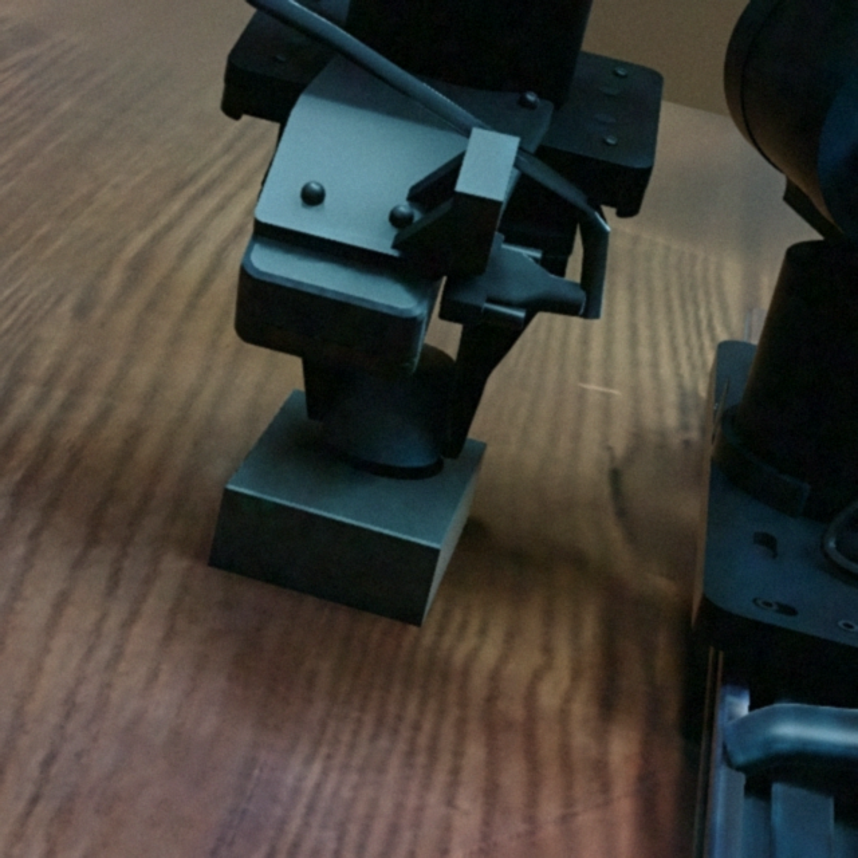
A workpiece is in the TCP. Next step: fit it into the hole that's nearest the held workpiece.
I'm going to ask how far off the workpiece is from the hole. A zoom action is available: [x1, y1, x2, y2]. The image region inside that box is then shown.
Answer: [280, 310, 500, 530]
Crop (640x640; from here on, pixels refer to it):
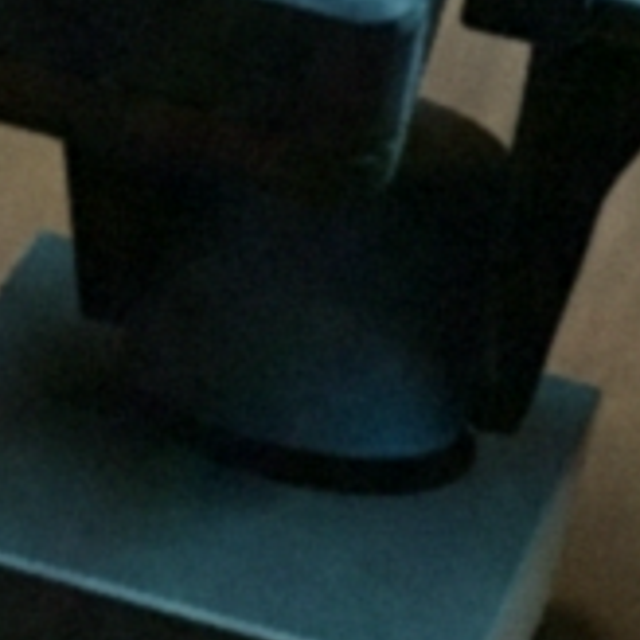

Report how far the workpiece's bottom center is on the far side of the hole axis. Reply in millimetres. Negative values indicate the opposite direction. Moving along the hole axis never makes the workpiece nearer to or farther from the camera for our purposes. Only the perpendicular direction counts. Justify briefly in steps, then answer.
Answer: Bottom at (286, 391), hole at (301, 414)
Gap along the axis ≈ 2.3 mm
Pushed straight in, it lands at (280, 413)
Its miss has a component of 4.5 px towards the camera
Scale that way ≈ 4.27 px/mm
Offset = 4.5 / 4.27 = 1.1 mm
So: -1.1

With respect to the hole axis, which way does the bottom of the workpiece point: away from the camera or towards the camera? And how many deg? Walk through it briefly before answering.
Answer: Bottom at (286, 391)
10 mm back along its center line: (310, 287)
If it were straight, that would be at (310, 291)
The difference has a component of 3.8 px away from the camera
At about 4.11 px/mm, that's 3.8 / 4.11 = 0.9 mm
Its top leans asin(0.9 / 10) = 5° that way, so its bottom points towards the camera
So: 5° towards
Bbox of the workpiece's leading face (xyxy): [112, 327, 458, 457]
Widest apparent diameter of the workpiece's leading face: 353 px
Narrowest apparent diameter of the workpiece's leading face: 105 px
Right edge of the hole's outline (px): (477, 456)
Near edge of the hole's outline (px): (284, 483)
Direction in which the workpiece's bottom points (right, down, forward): [-0.22, 0.93, 0.29]
